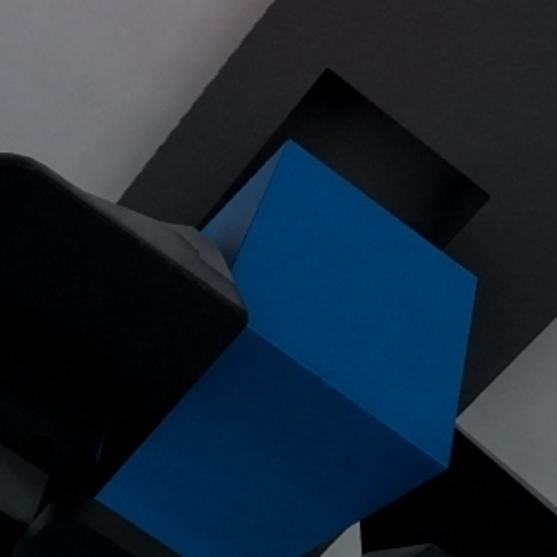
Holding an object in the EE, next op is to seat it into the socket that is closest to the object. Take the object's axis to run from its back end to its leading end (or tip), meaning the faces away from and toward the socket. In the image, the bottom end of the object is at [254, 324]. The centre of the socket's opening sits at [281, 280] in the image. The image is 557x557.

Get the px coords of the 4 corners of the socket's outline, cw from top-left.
[327, 67], [491, 196], [241, 469], [90, 356]

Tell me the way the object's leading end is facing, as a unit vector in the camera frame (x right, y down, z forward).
[0.29, -0.56, 0.78]

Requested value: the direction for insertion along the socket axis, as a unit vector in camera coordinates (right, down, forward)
[0.13, -0.26, 0.96]

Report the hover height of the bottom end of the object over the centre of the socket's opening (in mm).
19.8

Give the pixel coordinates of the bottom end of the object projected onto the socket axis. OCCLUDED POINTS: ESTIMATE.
[273, 320]

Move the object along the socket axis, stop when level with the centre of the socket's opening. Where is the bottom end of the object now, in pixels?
[263, 284]

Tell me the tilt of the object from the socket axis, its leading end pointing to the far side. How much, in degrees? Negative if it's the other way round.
-21

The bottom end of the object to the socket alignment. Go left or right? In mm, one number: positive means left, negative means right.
-3.5

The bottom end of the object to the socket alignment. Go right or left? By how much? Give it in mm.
3.5 mm right

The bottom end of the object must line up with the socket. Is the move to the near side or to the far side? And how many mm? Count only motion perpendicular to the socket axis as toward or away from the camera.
1.7 mm to the near side

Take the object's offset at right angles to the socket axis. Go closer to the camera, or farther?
Closer.

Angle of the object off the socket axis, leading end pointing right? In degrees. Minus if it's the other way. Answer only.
6
